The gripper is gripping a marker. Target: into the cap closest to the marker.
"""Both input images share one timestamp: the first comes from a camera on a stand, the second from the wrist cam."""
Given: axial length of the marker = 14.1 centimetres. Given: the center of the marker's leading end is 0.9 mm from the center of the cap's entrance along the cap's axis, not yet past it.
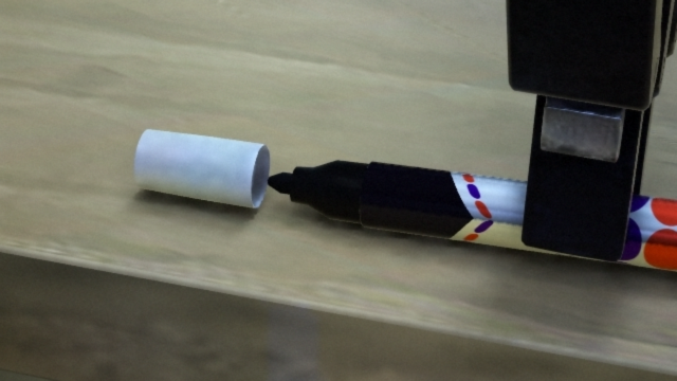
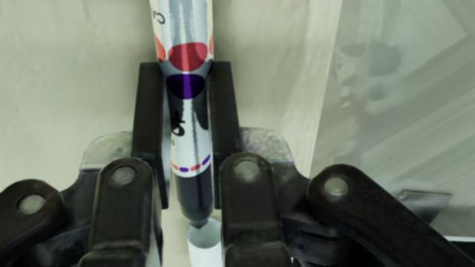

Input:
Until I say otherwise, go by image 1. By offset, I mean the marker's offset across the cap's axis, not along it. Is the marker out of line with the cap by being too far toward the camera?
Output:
No
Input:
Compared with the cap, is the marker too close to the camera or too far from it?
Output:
Too far
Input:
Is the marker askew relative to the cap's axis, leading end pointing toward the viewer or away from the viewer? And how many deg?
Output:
1° away
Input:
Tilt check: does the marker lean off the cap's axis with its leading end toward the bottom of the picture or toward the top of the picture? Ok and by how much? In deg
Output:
1° down
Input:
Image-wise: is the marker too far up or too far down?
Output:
Too far down
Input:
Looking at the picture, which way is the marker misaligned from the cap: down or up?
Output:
Down
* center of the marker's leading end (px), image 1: (267, 180)
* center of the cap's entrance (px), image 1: (260, 176)
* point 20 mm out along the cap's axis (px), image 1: (347, 189)
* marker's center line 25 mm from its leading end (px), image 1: (375, 195)
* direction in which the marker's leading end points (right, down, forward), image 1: [-0.96, -0.13, 0.23]
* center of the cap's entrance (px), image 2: (205, 232)
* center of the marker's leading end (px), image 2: (199, 227)
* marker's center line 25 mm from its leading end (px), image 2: (195, 188)
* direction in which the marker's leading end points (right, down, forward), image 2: [-0.01, 0.68, 0.73]
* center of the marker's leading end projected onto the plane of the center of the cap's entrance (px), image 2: (199, 229)
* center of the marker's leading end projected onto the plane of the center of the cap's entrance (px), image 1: (263, 180)
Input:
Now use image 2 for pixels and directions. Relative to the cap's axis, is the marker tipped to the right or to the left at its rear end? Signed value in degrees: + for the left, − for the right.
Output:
-1
